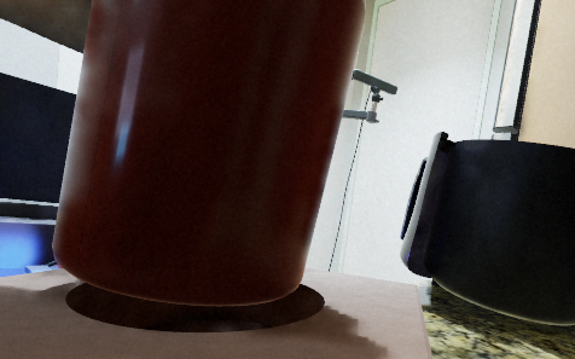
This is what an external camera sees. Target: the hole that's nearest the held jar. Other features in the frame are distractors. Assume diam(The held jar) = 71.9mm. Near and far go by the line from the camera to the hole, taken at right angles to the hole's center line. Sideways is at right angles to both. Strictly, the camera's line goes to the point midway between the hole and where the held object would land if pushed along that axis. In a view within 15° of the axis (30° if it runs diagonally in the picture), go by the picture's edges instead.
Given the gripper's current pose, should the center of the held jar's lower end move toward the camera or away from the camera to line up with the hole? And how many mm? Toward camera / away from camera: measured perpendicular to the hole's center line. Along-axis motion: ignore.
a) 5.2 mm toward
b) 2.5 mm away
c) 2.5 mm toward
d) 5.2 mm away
a
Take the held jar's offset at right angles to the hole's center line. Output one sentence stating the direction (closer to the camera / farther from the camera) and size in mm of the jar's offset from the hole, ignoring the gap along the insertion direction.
The jar is 5.2 mm farther from the camera.
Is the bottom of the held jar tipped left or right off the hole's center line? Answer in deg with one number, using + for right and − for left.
-5
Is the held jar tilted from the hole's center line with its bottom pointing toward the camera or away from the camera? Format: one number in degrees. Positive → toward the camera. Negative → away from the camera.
-5
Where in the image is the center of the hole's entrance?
[215, 292]
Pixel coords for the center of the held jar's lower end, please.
[195, 270]
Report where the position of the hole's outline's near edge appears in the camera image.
[215, 332]
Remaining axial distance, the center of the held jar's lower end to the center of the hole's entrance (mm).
6.1 mm
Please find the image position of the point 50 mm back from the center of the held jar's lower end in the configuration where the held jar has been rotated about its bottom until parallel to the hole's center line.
[210, 124]
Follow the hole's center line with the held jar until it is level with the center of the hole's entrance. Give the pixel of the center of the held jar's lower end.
[193, 287]
